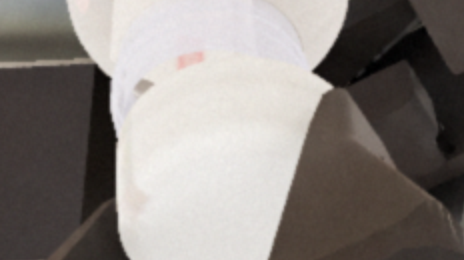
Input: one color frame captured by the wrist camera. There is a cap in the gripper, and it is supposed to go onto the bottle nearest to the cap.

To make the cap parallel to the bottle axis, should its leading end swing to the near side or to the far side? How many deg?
0.6° to the near side
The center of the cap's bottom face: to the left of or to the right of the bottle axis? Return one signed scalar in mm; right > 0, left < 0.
4.4
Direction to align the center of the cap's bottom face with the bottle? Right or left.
left
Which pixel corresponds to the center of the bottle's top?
[213, 124]
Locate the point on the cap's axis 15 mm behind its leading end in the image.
[243, 210]
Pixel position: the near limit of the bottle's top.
[208, 44]
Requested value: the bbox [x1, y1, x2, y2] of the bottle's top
[116, 46, 311, 194]
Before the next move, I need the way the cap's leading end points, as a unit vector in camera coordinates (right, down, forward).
[-0.06, -0.62, 0.78]
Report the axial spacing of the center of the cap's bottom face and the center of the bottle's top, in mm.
7.3
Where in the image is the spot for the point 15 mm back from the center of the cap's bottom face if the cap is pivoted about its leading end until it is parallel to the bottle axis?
[244, 211]
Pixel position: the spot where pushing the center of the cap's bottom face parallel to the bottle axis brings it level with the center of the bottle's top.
[238, 123]
